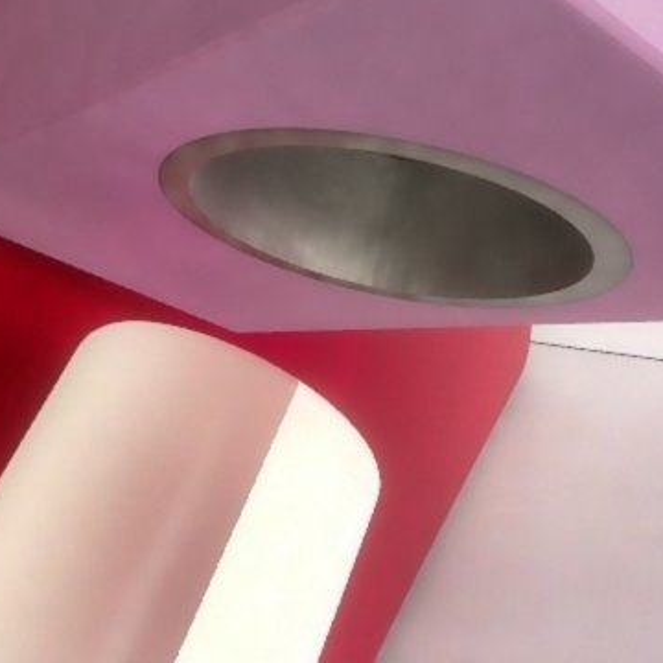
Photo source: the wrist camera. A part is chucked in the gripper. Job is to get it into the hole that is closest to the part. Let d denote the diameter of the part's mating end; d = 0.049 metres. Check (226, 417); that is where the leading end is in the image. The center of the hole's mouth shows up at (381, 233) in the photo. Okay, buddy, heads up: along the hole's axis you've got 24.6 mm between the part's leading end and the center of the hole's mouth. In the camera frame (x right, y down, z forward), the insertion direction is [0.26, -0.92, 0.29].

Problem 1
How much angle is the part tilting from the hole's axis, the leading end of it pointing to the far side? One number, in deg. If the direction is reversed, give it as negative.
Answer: +16.4
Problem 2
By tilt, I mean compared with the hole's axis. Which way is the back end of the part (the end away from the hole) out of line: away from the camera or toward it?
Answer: Toward it
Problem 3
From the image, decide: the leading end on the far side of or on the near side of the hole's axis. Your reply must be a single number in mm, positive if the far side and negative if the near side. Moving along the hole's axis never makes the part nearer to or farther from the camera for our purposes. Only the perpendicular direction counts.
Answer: +26.0
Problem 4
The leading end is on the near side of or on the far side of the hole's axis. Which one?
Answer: far side
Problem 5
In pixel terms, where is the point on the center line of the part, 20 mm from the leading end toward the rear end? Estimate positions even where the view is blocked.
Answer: (167, 539)
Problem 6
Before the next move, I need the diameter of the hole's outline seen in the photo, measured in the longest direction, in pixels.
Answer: 412
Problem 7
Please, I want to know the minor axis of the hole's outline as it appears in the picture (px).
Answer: 133
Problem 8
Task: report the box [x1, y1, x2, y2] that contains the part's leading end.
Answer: [83, 316, 383, 504]
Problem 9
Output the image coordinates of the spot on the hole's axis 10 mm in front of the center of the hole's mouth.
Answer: (365, 306)
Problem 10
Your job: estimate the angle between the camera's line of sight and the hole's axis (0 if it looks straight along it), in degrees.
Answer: 71.2
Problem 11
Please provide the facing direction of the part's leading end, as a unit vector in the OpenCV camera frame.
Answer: [0.43, -0.74, 0.51]
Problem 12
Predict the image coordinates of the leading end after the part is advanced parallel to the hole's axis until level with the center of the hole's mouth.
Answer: (265, 262)
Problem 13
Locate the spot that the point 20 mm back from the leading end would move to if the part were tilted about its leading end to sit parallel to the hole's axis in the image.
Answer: (192, 554)
